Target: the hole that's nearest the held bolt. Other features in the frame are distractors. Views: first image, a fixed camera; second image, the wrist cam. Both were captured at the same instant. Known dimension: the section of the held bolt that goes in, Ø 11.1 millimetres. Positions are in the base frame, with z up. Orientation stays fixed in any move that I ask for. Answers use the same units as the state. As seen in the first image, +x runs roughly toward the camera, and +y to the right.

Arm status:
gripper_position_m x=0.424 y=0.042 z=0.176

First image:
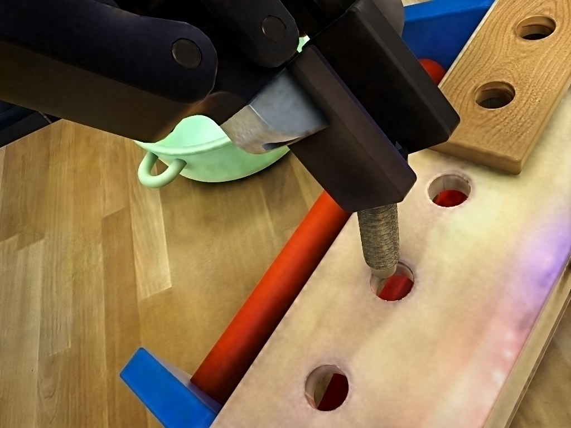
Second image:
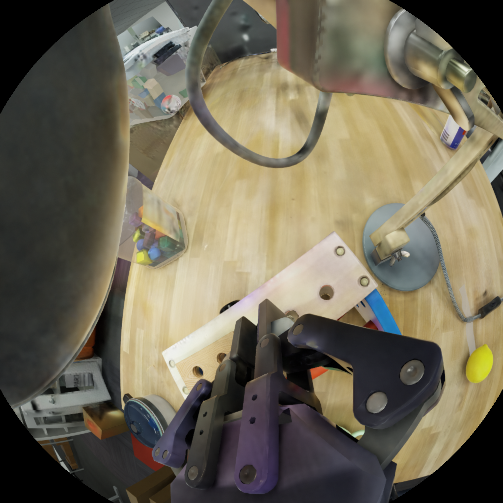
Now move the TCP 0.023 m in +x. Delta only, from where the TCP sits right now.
x=0.023 y=0.000 z=0.000
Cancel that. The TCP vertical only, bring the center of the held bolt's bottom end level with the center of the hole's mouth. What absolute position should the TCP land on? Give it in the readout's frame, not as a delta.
x=0.424 y=0.042 z=0.169
